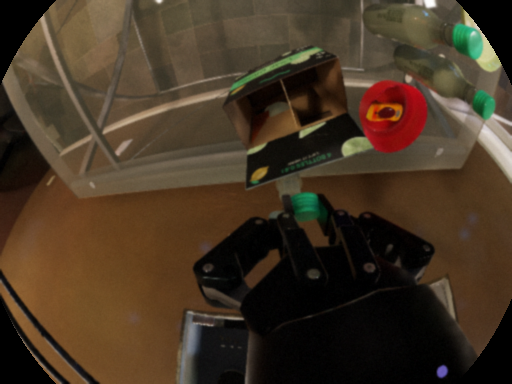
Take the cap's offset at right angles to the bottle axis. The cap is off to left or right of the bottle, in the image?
Right

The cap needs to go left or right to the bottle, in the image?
Left

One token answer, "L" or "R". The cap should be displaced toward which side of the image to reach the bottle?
L

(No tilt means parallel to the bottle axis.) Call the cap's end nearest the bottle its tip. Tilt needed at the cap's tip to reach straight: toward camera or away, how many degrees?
Away, 12.4°

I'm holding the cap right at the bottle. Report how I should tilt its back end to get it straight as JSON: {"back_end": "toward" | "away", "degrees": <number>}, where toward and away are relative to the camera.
{"back_end": "toward", "degrees": 12.4}
